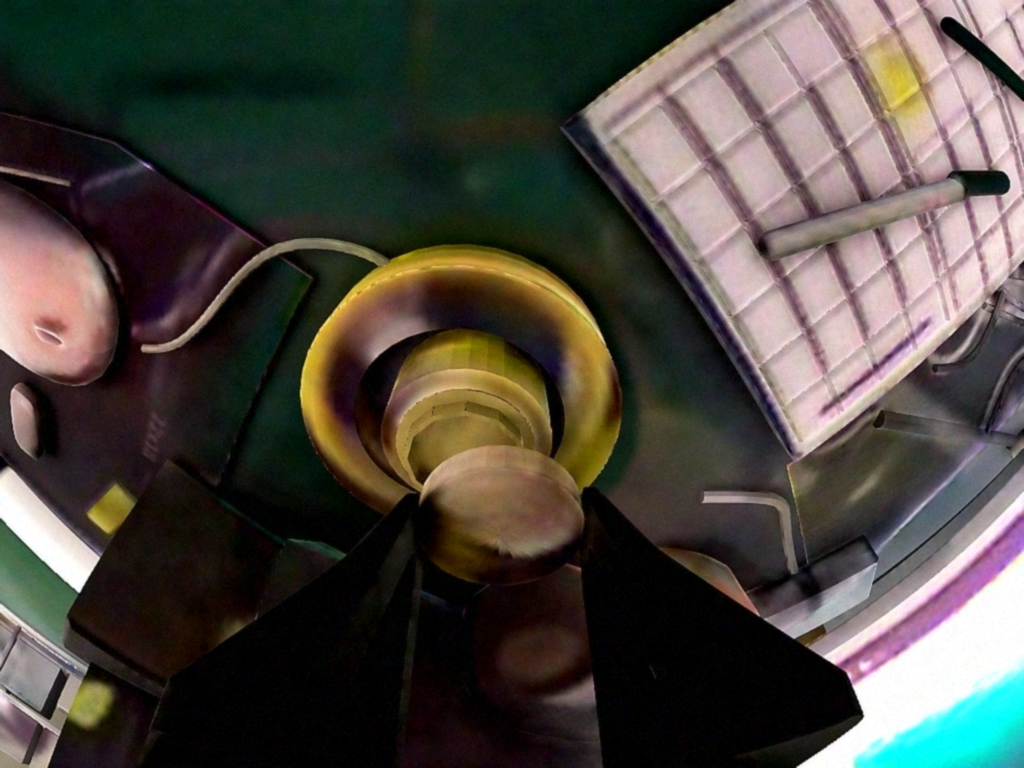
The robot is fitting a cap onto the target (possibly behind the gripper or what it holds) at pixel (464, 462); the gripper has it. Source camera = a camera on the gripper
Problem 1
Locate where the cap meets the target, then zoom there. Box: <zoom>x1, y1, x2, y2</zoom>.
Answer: <zoom>330, 330, 700, 700</zoom>
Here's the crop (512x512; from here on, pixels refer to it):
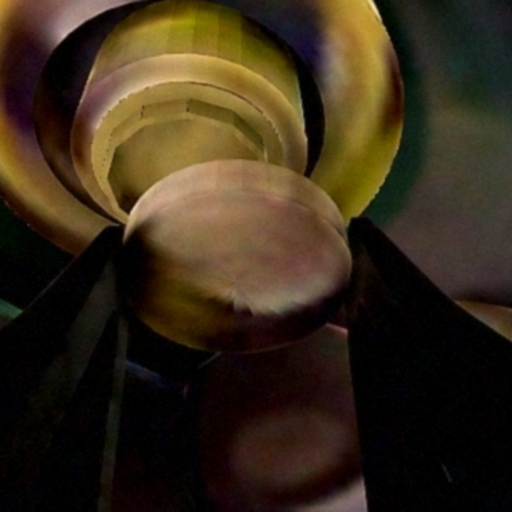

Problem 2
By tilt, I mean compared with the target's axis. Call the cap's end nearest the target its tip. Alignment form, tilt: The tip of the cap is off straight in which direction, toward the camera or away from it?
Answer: The tip is off straight by 3° away from the camera.

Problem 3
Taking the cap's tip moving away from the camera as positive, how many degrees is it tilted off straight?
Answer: 3°
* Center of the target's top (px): (185,183)
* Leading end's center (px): (235,249)
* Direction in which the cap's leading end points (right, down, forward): [-0.02, -0.47, 0.88]
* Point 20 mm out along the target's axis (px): (179,256)
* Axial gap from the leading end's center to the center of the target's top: 17.5 mm
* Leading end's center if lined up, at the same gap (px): (180,246)
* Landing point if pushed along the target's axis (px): (235,185)
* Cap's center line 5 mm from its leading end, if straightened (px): (235,269)
